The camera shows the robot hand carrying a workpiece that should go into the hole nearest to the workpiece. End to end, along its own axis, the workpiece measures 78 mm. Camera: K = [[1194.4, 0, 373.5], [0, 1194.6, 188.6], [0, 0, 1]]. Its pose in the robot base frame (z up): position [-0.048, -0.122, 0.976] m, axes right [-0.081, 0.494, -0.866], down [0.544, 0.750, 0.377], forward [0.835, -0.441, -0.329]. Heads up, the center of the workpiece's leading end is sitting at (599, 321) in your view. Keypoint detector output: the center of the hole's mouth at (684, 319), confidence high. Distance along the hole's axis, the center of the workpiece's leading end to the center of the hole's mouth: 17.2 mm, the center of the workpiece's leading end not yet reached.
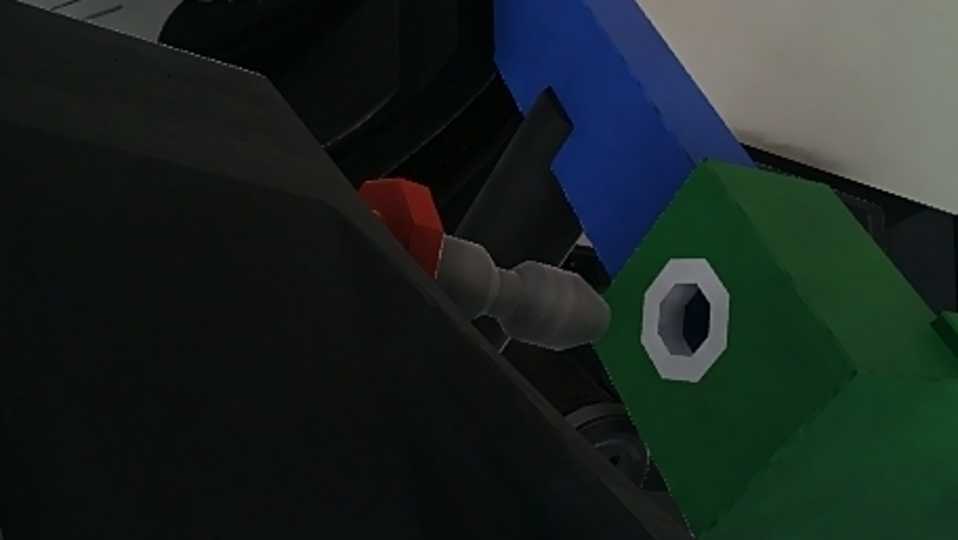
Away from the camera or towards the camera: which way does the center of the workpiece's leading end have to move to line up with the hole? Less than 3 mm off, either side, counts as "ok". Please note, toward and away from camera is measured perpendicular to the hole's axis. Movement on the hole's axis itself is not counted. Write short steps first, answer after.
Leading end at (599, 321), hole at (684, 319)
Gap along the axis ≈ 17.2 mm
Pushed straight in, it lands at (759, 341)
Its miss has a component of 77.3 px towards the camera
Scale that way ≈ 8.39 px/mm
Offset = 77.3 / 8.39 = 9.2 mm
Answer: Away
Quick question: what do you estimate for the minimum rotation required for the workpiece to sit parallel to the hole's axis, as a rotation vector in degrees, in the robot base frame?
[-5, 4, 0]
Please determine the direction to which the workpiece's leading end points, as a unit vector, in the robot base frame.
[0.46, 0.41, -0.79]
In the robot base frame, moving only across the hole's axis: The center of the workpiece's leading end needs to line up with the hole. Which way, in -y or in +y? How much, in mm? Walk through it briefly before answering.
Move down in the image ≈ -1.1 mm, along [0.48, 0.71, 0.51]
Move away from the camera ≈ 9.2 mm, along [0.78, -0.62, 0.12]
y: -1.1 × 0.71 + 9.2 × -0.62 = -6.5 mm
Answer: 6.5 mm -y
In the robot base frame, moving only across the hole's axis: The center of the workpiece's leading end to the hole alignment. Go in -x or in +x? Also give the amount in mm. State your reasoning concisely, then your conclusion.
Move down in the image ≈ -1.1 mm, along [0.48, 0.71, 0.51]
Move away from the camera ≈ 9.2 mm, along [0.78, -0.62, 0.12]
x: -1.1 × 0.48 + 9.2 × 0.78 = 6.6 mm
Answer: 6.6 mm +x
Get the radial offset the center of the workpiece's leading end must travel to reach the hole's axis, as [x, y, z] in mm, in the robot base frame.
[6.7, -6.4, 0.6]
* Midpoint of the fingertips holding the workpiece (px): (85, 148)
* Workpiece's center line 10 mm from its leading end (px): (495, 292)
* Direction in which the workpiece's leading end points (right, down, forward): [0.85, 0.26, 0.46]
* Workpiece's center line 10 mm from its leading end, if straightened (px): (492, 307)
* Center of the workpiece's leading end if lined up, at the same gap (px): (530, 298)
